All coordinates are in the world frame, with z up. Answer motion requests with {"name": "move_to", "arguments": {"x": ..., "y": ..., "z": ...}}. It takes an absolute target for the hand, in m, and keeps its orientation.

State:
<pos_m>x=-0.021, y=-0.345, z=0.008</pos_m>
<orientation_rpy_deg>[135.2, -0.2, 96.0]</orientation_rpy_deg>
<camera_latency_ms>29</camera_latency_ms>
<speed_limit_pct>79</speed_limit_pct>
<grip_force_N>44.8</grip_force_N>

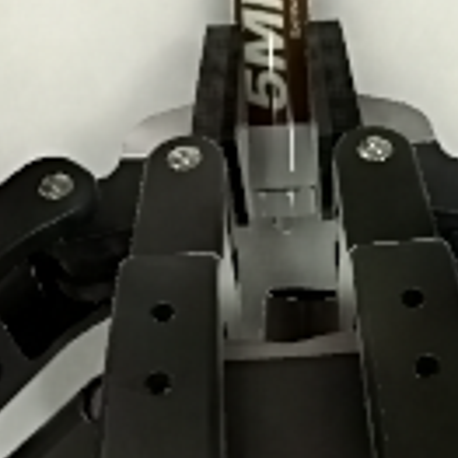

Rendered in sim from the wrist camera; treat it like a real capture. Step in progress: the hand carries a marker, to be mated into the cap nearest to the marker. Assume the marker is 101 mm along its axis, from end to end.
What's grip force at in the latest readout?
44.8 N
